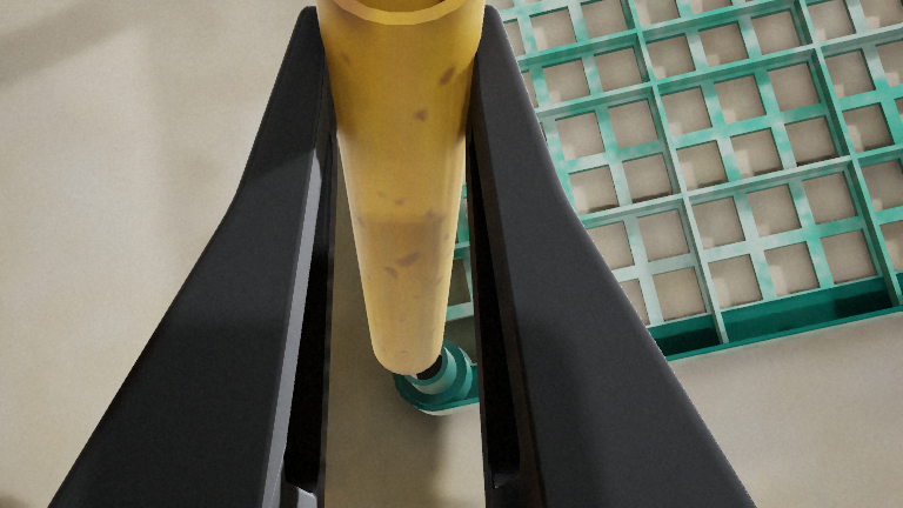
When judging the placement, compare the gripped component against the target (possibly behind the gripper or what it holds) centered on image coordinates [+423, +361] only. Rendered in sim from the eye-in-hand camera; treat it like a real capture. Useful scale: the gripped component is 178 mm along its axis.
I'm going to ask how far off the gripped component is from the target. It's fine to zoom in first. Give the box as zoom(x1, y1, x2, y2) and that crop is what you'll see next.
zoom(300, 240, 490, 430)
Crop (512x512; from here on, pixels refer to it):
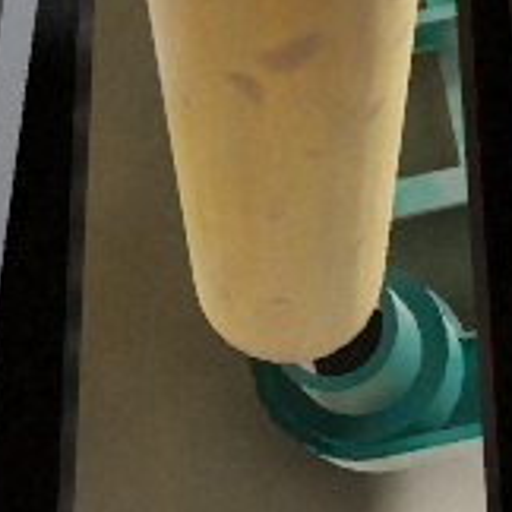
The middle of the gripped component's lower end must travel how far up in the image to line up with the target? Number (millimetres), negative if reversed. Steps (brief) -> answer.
Leading end at (288, 270), target at (332, 325)
Gap along the axis ≈ 36.5 mm
Pushed straight on, it lands at (337, 319)
Its miss has a component of 5.9 px up in the image
Scale that way ≈ 8.5 px/mm
Offset = 5.9 / 8.5 = 0.7 mm
Answer: -0.7
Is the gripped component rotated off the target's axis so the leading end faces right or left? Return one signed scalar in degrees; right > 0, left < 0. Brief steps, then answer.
Leading end at (288, 270)
50 mm back along its center line: (286, 132)
If it were straight, that would be at (197, 177)
The difference has a component of 86.5 px right
At about 11.53 px/mm, that's 86.5 / 11.53 = 7.5 mm
Its back end leans asin(7.5 / 50) = 9° that way, so its leading end points left
Answer: -9
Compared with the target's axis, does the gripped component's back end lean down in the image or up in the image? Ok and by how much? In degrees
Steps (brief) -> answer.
Leading end at (288, 270)
50 mm back along its center line: (286, 132)
If it were straight, that would be at (197, 177)
The difference has a component of 44.9 px up in the image
At about 11.45 px/mm, that's 44.9 / 11.45 = 3.9 mm
Its back end leans asin(3.9 / 50) = 4° that way, so its leading end points down in the image
Answer: Up, 4°
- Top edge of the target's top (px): (332, 259)
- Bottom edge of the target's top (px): (331, 392)
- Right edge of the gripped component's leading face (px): (383, 272)
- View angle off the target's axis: 11°
